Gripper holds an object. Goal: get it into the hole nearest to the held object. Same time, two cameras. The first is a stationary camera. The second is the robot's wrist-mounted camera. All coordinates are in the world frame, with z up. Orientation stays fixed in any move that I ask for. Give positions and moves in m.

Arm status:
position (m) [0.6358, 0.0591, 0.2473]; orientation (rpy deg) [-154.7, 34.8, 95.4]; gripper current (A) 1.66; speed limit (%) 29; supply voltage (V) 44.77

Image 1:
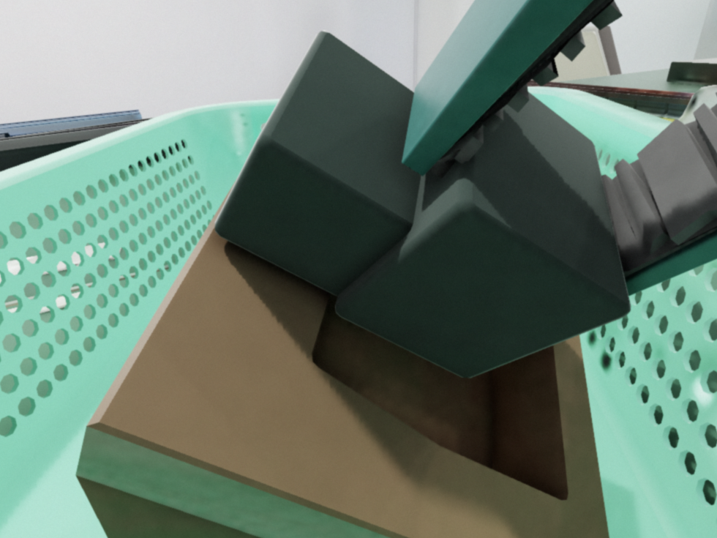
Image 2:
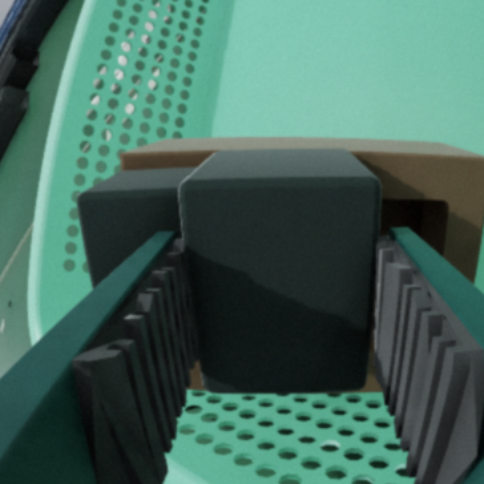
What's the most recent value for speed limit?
29%

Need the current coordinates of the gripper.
[0.6358, 0.0591, 0.2473]
